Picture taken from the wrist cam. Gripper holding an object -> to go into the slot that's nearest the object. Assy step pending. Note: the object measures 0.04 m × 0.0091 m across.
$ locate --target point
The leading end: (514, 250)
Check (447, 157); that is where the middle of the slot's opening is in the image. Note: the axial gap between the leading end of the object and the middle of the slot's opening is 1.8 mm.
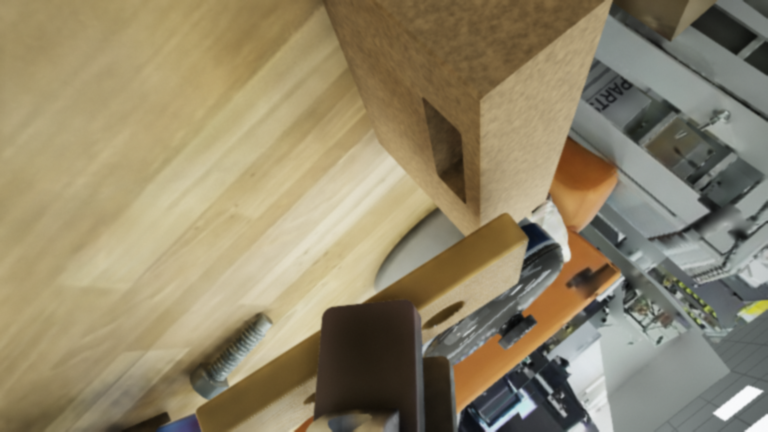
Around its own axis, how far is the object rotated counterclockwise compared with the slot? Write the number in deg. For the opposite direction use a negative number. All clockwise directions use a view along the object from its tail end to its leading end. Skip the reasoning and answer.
+2.2

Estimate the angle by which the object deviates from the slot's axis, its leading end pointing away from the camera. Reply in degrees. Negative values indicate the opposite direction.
-1.0

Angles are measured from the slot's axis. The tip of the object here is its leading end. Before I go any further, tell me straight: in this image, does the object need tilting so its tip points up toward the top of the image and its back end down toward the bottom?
Yes

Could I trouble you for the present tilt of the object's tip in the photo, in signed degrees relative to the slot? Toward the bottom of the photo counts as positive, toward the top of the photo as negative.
+6.6°

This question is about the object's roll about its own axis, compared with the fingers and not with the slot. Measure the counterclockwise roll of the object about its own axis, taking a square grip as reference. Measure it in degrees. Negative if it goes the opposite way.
-11.8

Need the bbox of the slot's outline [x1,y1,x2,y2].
[421, 95, 466, 205]

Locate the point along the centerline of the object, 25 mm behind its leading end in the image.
(437, 299)

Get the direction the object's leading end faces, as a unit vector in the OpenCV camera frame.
[0.85, -0.53, 0.05]

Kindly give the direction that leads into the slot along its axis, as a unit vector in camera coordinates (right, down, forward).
[0.78, -0.62, 0.08]

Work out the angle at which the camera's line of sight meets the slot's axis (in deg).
75.4

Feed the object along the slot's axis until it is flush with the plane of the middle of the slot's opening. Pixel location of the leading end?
(519, 246)

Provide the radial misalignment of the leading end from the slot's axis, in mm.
31.4
